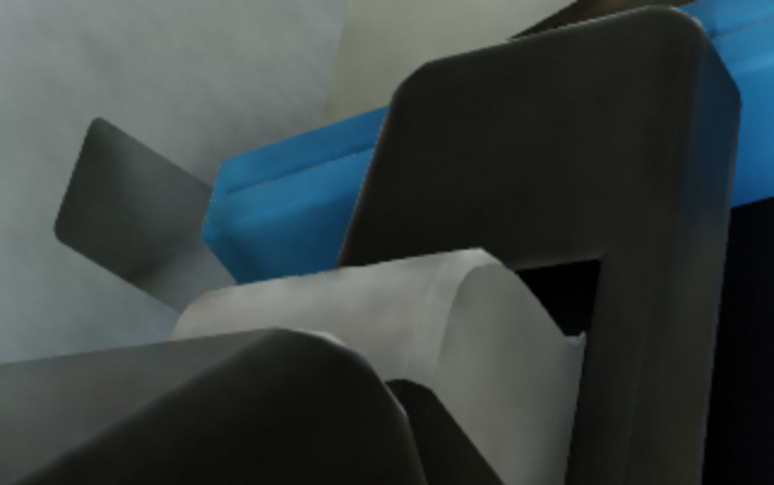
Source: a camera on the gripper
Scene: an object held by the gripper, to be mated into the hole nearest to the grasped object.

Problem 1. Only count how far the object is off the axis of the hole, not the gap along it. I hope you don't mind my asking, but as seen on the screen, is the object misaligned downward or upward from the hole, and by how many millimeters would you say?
Downward, 5.2 mm
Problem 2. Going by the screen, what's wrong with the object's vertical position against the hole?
It's low
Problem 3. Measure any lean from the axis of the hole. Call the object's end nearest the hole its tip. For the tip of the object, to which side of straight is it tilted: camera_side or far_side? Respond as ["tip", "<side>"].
["tip", "camera_side"]
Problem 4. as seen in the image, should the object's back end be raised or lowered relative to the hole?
it should be raised.
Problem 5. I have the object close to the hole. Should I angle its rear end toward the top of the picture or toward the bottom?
Top
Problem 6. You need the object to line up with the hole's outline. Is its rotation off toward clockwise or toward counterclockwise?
It's off toward clockwise.
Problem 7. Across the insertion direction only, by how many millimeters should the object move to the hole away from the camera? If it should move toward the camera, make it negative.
-4.8 mm
